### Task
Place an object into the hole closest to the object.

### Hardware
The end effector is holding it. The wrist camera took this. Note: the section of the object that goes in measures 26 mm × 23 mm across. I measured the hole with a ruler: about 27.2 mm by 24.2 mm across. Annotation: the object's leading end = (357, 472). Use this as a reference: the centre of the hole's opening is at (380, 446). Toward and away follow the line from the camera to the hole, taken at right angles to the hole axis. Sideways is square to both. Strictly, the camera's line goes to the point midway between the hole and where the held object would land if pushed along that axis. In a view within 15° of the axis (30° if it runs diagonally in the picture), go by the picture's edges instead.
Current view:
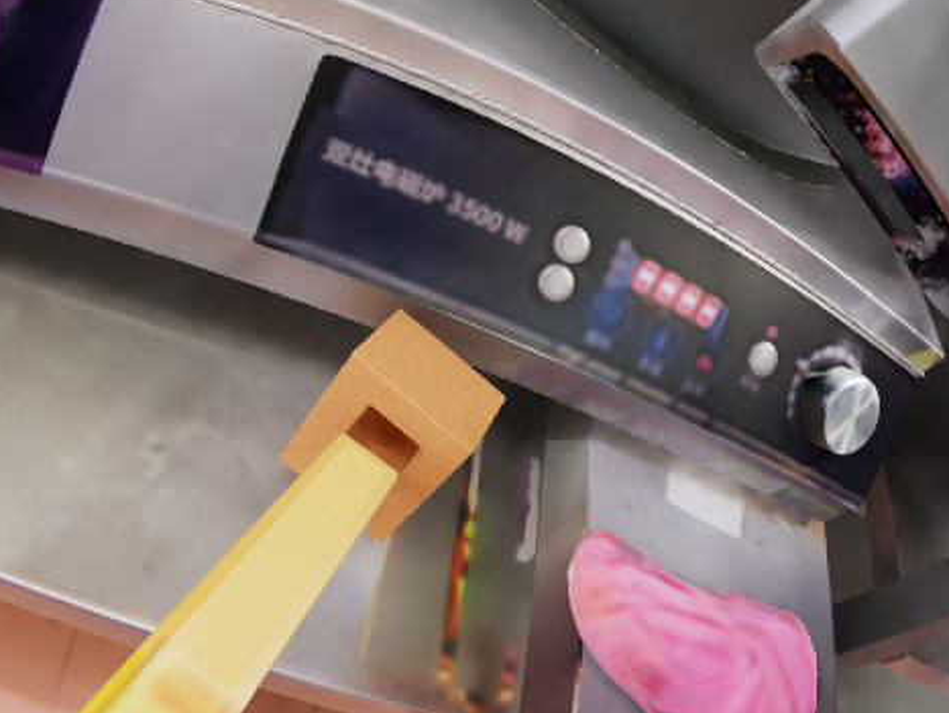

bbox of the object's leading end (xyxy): [315, 429, 401, 513]
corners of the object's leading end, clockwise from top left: (342, 429), (401, 471), (370, 513), (315, 473)
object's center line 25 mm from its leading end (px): (327, 510)
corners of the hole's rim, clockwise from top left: (368, 402), (425, 451), (391, 487), (337, 441)
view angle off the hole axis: 40 degrees
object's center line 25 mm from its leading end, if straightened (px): (324, 513)
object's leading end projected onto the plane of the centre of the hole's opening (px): (381, 442)
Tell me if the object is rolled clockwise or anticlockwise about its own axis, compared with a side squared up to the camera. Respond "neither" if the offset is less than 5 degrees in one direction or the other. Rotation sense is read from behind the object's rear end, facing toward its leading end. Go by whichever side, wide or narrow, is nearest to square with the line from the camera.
neither
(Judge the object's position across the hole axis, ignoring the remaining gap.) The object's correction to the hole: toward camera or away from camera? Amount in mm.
Away from camera, 1.6 mm.
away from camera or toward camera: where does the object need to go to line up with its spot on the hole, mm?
away from camera, 1.6 mm
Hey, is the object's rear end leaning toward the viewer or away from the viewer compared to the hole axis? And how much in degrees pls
4 degrees toward
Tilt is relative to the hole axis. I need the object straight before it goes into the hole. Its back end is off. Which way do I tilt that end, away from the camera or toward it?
Away from the camera.
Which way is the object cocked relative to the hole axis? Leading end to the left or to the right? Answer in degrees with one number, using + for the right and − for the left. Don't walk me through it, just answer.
0
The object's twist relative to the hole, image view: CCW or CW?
CCW
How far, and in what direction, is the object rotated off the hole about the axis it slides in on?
5 degrees counterclockwise
